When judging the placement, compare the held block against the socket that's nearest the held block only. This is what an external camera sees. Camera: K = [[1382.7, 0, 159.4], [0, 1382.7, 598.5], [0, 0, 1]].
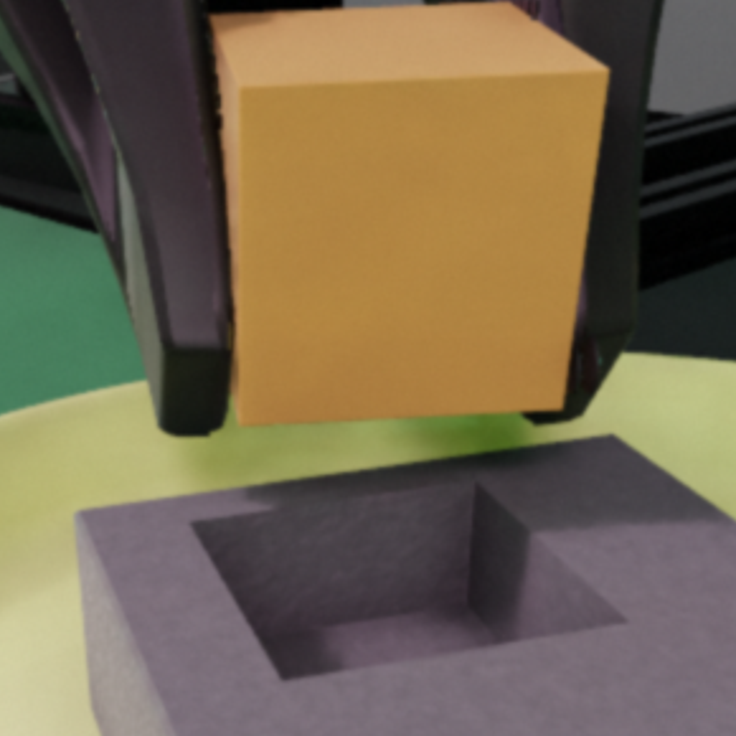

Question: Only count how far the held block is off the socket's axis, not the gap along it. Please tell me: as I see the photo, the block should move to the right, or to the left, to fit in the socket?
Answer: To the right

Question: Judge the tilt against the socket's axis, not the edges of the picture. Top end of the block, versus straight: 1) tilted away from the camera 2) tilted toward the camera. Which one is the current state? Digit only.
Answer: 2

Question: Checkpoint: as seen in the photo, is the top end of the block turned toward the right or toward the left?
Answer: right

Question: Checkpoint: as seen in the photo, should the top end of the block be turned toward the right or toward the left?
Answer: left

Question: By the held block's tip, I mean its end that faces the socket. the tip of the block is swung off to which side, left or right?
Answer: left

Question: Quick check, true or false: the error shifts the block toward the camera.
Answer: False

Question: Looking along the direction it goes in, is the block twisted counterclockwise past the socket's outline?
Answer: No.
